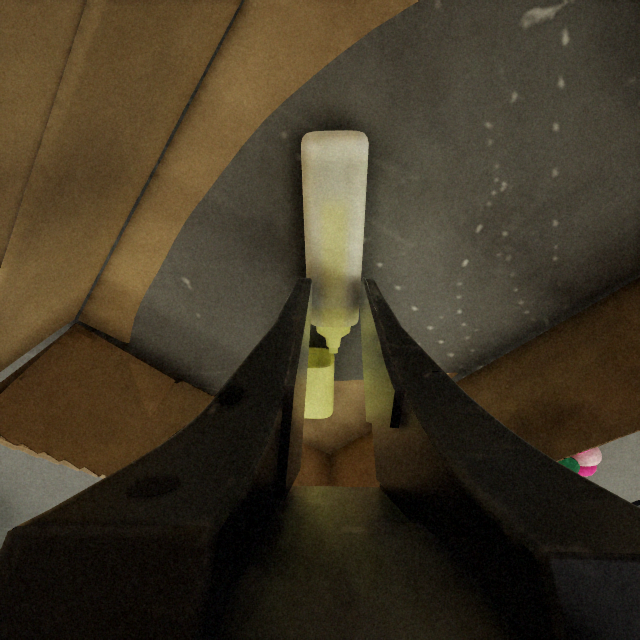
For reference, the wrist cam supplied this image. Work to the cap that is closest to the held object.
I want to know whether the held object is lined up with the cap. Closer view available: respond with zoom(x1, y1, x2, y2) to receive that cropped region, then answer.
zoom(280, 270, 430, 420)
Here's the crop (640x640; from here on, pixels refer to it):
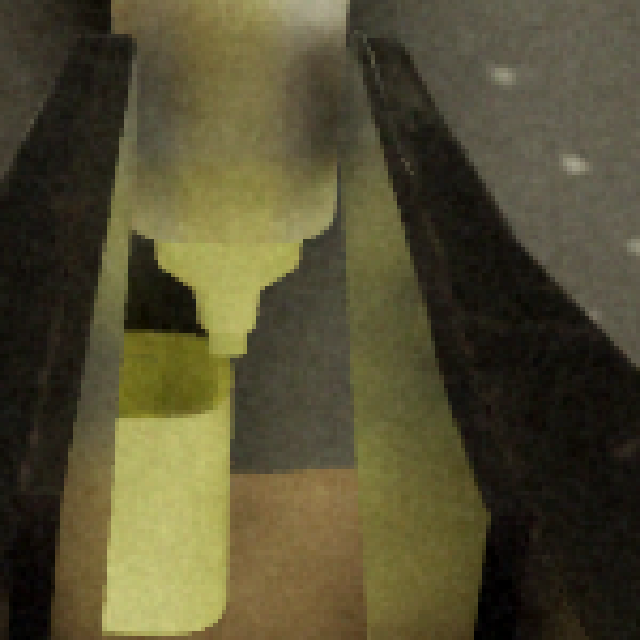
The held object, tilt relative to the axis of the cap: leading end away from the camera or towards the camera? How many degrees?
1° away
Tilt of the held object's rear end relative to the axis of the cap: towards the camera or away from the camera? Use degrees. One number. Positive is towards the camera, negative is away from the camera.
1
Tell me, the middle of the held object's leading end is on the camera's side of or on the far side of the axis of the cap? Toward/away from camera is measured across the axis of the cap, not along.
far side
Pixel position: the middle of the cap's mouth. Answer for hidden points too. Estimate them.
x=134, y=372
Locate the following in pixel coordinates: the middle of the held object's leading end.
x=226, y=352
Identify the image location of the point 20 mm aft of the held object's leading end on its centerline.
x=227, y=222
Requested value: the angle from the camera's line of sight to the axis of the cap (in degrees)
47
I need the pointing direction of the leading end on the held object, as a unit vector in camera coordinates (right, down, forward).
[0.02, 0.79, 0.61]
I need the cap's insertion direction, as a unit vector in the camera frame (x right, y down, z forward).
[0.02, 0.81, 0.59]
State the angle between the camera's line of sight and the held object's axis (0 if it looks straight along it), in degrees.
47
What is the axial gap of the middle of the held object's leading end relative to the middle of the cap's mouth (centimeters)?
0.2
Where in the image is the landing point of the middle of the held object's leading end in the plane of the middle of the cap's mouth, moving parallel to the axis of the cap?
x=226, y=363
